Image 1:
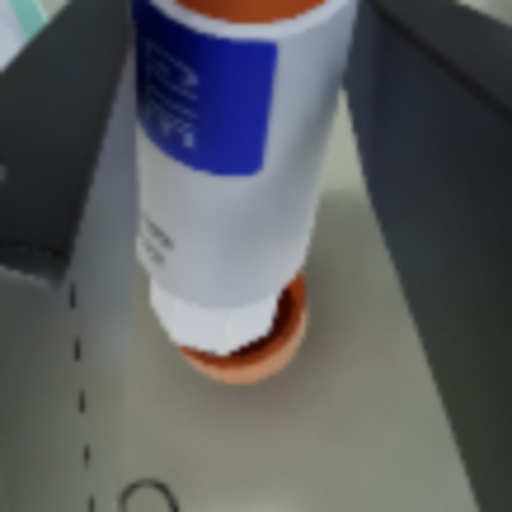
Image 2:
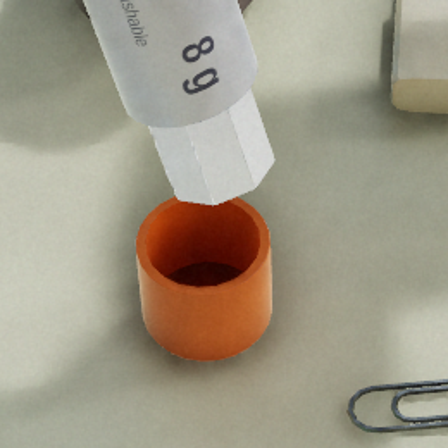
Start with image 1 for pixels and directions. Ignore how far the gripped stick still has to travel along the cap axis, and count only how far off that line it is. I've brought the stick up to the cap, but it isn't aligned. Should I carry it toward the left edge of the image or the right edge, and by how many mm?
The right edge, 1 mm
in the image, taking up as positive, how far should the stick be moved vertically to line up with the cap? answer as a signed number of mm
+4 mm
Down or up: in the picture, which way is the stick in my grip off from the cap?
down
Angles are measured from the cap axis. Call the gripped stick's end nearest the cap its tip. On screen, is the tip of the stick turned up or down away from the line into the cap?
down
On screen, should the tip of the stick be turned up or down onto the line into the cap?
up
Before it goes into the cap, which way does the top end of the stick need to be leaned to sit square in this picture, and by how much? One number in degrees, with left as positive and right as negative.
7.6°
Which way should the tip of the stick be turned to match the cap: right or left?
Right
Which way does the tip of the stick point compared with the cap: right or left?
Left
